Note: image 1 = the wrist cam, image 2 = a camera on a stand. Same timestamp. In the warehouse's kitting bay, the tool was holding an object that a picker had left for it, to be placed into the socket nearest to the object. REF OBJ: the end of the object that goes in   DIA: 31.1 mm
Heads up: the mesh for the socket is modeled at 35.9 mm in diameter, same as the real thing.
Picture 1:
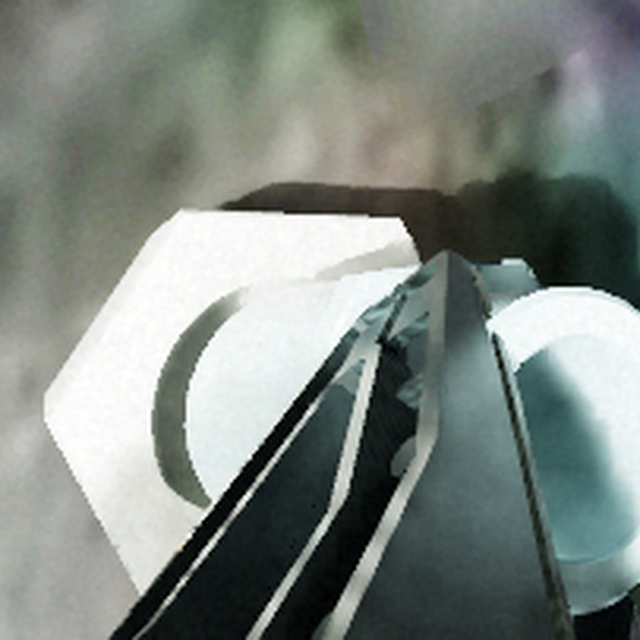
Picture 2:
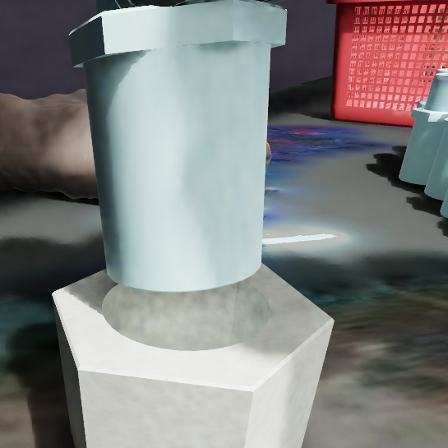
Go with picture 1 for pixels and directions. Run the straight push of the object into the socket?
No. Tilt the object's back end 8 degrees left, pivoting on its leading end. Then push it straight in.
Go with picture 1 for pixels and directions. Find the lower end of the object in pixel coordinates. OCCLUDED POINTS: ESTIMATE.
(307,409)
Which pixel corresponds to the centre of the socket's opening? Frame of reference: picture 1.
(290,410)
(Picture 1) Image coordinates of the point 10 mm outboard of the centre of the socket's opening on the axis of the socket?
(306,416)
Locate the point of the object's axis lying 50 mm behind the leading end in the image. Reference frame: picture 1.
(511,437)
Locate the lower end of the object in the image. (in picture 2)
(182,266)
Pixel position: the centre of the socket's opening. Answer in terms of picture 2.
(185,304)
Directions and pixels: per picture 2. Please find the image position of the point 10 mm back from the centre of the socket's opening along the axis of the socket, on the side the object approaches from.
(187,260)
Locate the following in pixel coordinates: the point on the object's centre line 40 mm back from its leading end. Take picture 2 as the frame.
(174,29)
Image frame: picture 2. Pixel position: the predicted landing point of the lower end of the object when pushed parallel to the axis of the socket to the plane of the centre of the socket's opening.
(181,303)
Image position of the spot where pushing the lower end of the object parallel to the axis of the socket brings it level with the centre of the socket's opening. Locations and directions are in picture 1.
(292,404)
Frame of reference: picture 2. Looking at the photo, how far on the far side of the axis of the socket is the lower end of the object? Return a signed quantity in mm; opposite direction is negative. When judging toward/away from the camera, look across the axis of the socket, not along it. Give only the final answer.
0.0
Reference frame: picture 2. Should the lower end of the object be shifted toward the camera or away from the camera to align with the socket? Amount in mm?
0.0 mm
